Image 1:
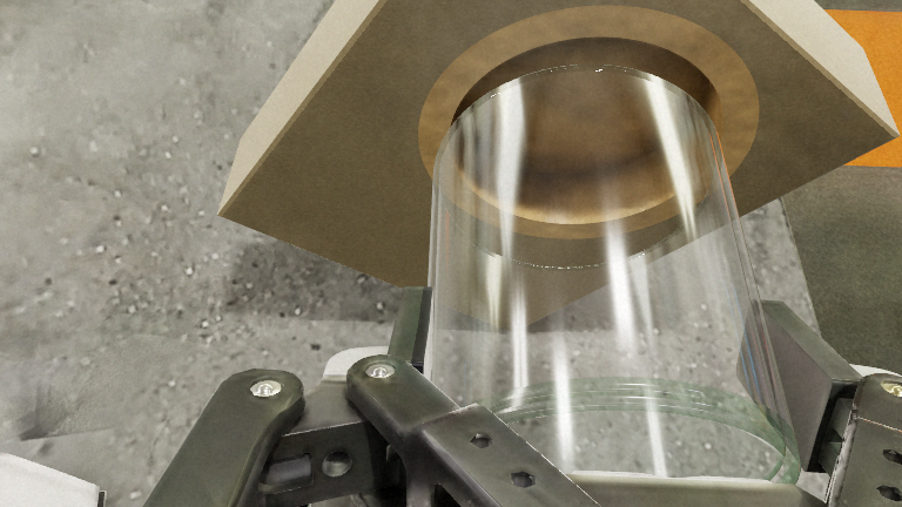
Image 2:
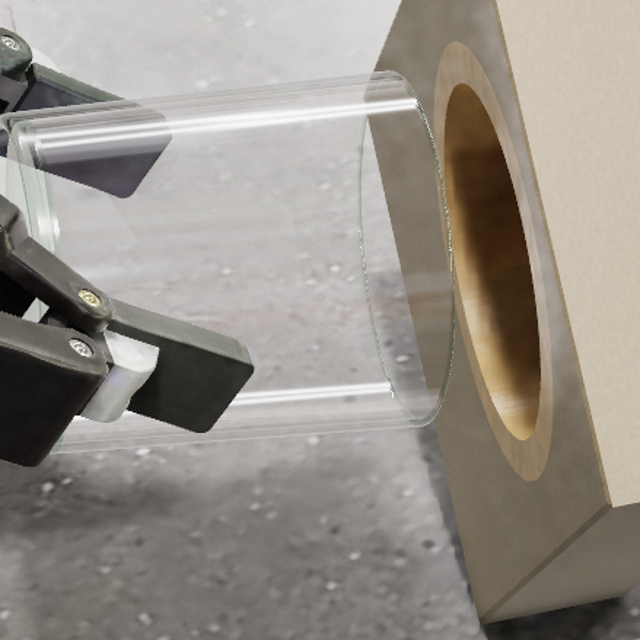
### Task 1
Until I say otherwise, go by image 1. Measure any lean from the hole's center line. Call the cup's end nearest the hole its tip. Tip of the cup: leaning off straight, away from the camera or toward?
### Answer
Away

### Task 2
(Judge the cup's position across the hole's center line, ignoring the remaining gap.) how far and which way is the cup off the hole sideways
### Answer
3.4 mm left

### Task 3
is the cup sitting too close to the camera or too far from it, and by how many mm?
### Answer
too close to the camera, 5.5 mm

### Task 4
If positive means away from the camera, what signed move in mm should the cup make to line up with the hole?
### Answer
+5.5 mm

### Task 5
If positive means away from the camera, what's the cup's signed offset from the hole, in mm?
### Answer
-5.5 mm

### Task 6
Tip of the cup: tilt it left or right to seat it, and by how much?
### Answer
Right by 2°
